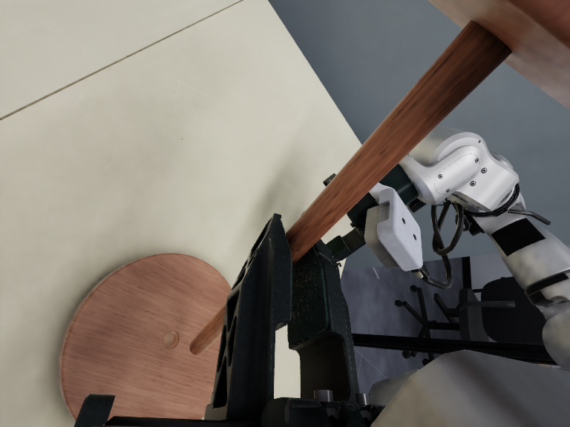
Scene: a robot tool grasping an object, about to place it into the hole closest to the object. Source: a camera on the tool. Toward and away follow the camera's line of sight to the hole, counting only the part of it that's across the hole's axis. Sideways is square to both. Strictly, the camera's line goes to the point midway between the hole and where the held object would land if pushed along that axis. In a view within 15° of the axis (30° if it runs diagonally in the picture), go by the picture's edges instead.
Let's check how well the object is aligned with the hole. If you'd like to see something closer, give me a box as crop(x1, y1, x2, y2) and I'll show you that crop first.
crop(130, 290, 230, 390)
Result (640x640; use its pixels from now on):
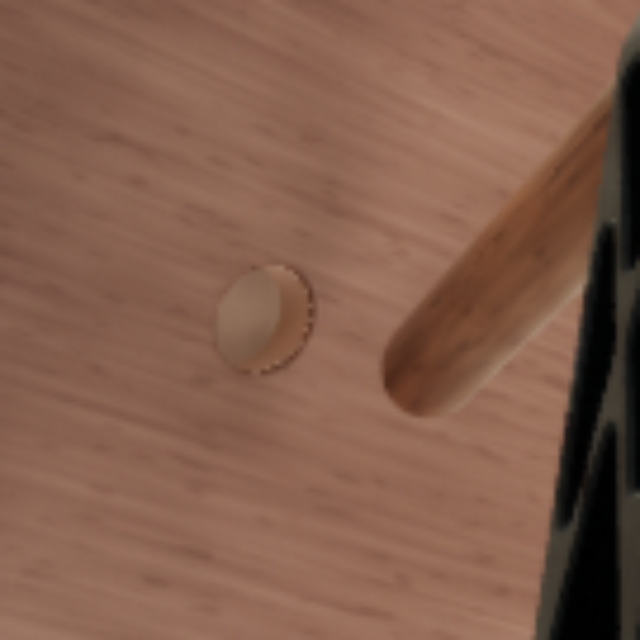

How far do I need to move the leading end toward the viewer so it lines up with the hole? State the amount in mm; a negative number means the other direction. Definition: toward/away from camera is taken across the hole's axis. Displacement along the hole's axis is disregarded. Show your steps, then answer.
Leading end at (430, 366), hole at (266, 318)
Gap along the axis ≈ 33.1 mm
Pushed straight in, it lands at (307, 344)
Its miss has a component of 47.1 px away from the viewer
Scale that way ≈ 7.13 px/mm
Offset = 47.1 / 7.13 = 6.6 mm
So: +6.6

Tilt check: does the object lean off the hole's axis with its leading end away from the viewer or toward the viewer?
away

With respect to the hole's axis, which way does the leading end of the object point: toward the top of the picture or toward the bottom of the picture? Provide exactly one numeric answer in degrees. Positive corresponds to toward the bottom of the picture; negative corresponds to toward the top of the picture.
+18

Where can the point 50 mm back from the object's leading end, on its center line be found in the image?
(569, 219)

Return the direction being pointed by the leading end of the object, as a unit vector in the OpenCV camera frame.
[-0.48, 0.60, 0.64]
